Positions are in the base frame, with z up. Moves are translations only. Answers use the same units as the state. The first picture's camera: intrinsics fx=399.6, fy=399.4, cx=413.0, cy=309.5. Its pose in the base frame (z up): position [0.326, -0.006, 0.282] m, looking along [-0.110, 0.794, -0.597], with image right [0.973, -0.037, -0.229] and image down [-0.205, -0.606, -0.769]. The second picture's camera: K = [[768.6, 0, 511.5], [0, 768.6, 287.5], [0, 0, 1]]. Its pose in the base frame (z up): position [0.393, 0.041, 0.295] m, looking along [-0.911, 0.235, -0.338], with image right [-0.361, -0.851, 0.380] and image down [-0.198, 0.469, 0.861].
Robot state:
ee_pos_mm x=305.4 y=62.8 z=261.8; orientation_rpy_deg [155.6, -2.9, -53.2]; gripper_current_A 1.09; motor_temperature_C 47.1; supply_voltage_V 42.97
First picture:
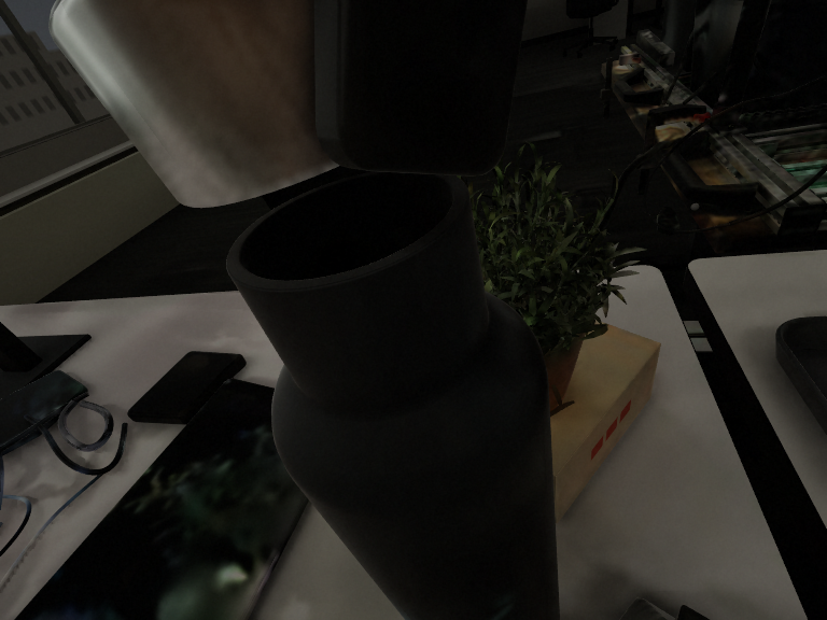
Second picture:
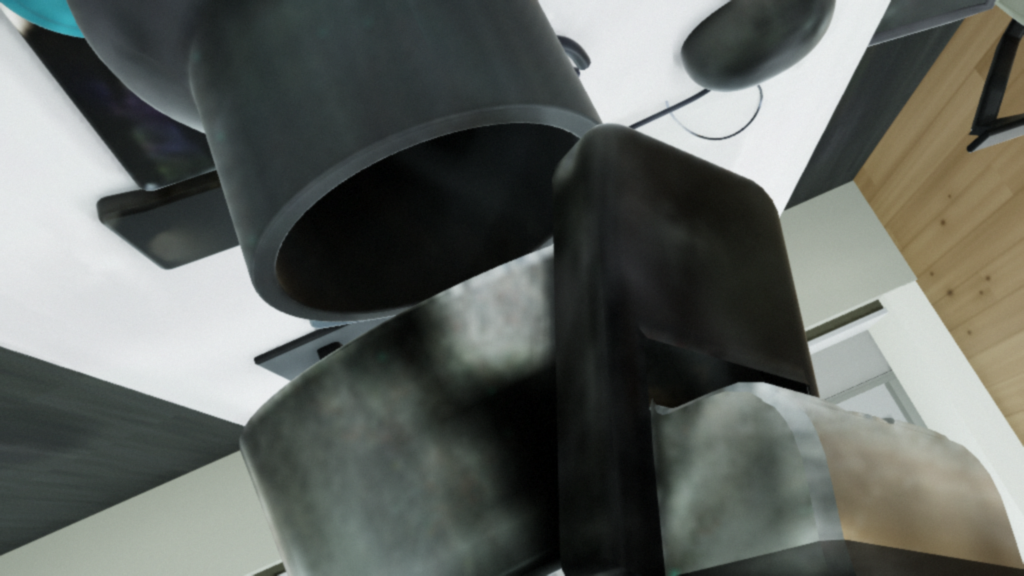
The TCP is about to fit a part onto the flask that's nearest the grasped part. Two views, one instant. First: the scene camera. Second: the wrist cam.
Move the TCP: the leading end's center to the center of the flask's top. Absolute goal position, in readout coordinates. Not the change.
x=301.5 y=62.9 z=245.1
